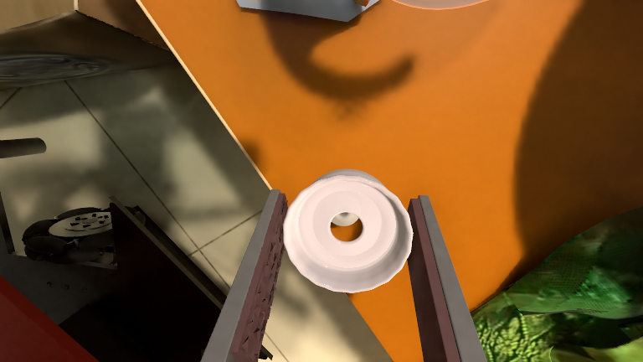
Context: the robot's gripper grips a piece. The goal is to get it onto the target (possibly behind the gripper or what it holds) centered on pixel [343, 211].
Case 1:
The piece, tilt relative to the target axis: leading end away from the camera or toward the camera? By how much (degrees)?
1° toward
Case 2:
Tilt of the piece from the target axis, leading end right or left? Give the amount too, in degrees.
1° right
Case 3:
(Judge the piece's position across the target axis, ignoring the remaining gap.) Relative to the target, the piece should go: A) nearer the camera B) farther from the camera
B
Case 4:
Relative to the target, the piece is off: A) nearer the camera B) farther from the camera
A
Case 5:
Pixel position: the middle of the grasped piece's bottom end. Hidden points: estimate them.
x=346, y=213
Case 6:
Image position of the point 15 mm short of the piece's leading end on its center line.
x=346, y=228
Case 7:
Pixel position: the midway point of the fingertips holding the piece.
x=346, y=211
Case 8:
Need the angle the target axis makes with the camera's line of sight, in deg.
22
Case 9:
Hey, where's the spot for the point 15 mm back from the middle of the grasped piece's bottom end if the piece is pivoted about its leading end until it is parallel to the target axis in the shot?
x=346, y=228
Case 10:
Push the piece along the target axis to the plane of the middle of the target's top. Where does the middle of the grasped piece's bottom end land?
x=346, y=207
